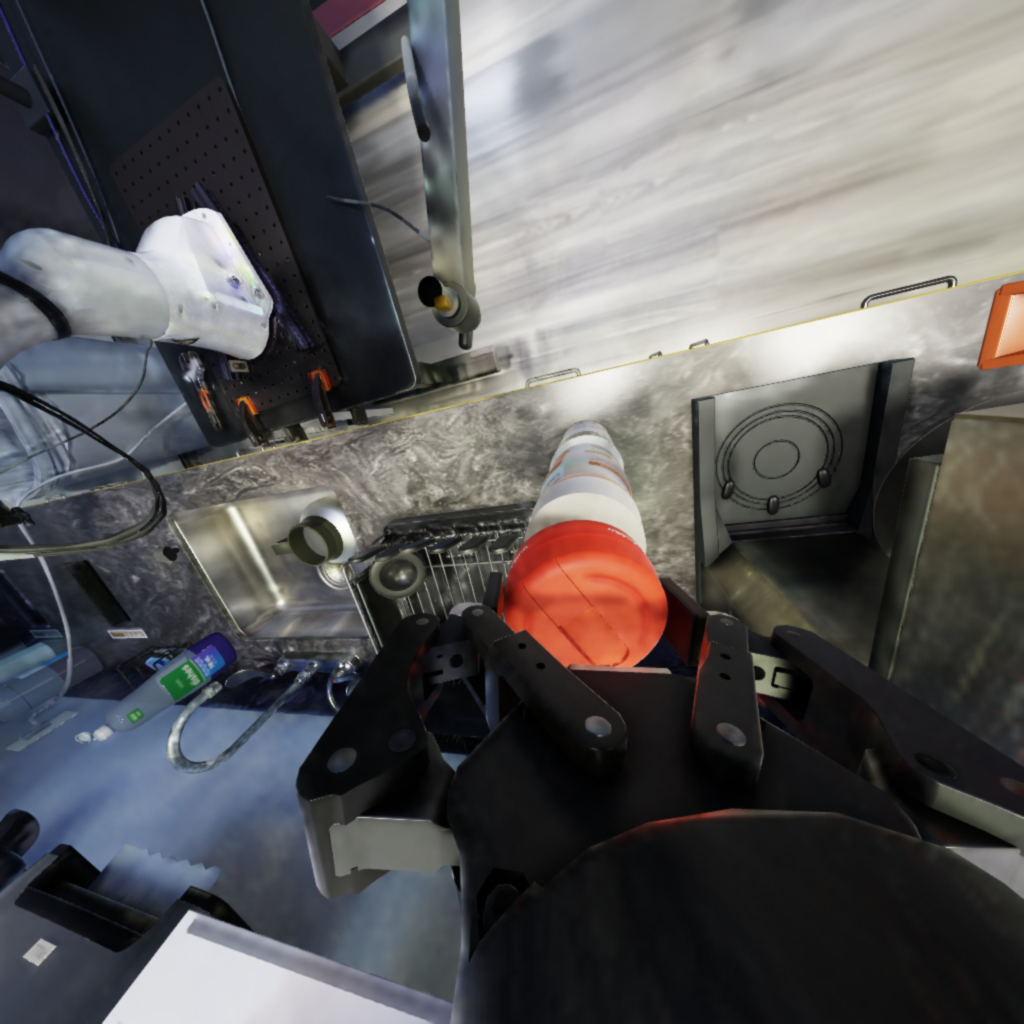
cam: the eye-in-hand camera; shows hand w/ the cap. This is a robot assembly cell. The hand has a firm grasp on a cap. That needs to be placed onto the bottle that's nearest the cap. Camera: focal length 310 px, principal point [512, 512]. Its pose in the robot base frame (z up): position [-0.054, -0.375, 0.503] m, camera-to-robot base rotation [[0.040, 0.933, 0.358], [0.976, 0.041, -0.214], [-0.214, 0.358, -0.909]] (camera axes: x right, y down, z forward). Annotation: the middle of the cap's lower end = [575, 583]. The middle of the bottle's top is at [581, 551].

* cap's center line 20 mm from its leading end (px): [581, 609]
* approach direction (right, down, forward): [0.21, -0.36, 0.91]
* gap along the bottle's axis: 12.1 mm
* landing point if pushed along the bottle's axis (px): [576, 571]

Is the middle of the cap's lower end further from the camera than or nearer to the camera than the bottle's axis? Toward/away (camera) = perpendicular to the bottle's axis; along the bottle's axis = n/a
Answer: further

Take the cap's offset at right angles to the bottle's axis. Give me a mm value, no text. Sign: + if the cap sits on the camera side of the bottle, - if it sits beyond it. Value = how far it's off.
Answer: -12.8

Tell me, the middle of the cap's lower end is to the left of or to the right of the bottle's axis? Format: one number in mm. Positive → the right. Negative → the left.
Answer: -2.7

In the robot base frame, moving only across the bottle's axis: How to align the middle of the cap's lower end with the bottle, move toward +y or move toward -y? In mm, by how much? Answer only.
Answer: 2.6 mm +y

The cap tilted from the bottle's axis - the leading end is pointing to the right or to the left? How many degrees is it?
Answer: 10° left

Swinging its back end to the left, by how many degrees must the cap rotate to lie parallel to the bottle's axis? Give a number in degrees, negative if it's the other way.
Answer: 10

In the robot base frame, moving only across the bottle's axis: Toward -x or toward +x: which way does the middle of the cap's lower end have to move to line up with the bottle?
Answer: -x

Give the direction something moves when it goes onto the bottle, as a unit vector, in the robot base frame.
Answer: [0.00, 0.00, -1.00]

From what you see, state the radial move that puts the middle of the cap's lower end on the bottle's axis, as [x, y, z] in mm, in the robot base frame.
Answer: [-12.8, 2.6, 0.0]
